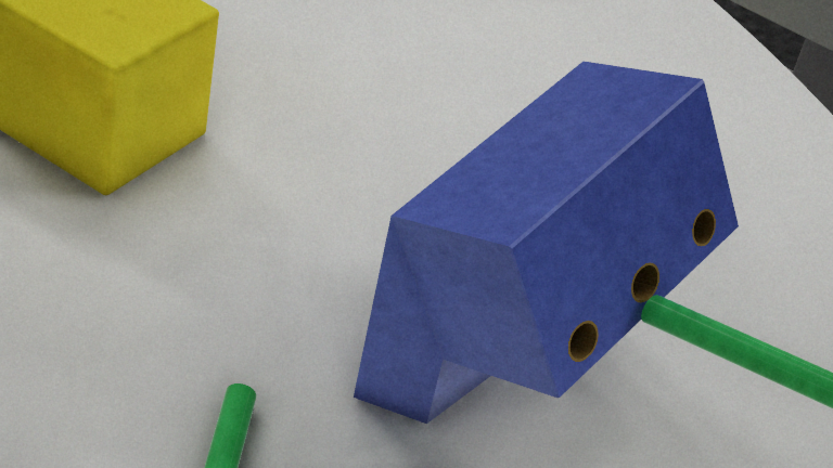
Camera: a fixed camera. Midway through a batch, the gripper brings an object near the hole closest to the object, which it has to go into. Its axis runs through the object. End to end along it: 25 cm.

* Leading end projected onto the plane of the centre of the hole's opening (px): [644, 306]
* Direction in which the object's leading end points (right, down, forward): [-0.71, -0.34, 0.61]
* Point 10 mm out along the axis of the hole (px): [675, 290]
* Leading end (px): [651, 308]
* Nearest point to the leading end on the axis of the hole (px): [652, 284]
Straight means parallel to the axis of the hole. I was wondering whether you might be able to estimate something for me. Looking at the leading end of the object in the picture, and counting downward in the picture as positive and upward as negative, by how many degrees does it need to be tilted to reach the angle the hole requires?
+8°
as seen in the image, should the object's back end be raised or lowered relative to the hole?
it should be raised.
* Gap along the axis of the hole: 2.5 mm
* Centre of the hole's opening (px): [645, 282]
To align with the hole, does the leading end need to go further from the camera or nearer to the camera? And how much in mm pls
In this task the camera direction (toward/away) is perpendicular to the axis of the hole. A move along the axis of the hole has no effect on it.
2.2 mm nearer
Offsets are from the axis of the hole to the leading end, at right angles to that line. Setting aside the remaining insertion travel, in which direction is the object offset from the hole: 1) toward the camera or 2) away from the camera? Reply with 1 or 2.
2
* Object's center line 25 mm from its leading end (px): [728, 344]
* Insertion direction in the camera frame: [-0.69, -0.18, 0.70]
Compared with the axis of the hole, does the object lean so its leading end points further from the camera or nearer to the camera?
Nearer
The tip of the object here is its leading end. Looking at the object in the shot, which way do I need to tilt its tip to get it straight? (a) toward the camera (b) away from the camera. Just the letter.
b
